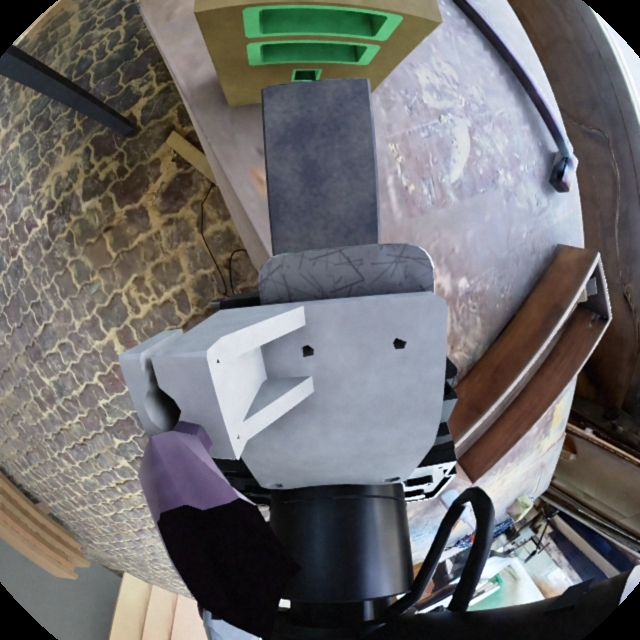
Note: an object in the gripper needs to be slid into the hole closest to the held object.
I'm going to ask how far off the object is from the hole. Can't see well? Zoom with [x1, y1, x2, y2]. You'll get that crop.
[180, 0, 470, 290]
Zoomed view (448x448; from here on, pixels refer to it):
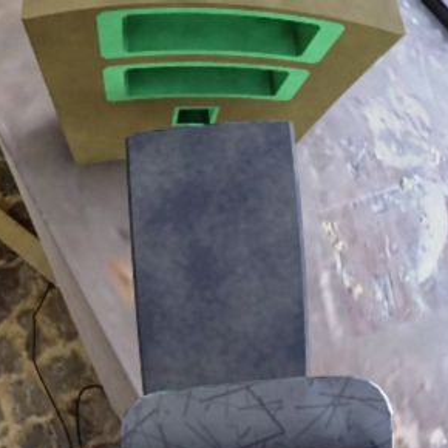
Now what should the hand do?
Twist the object 14° clockwise, as seen from its rear end. Then slide it straight in.
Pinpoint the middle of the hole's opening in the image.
[205, 80]
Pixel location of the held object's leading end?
[210, 133]
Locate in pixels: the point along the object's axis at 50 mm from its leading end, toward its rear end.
[218, 257]
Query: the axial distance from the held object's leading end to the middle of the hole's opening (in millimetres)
25.2 mm
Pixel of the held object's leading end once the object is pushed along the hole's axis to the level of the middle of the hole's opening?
[205, 80]
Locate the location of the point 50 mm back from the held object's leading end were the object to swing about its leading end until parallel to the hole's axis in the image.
[220, 257]
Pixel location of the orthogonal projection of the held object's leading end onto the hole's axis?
[210, 133]
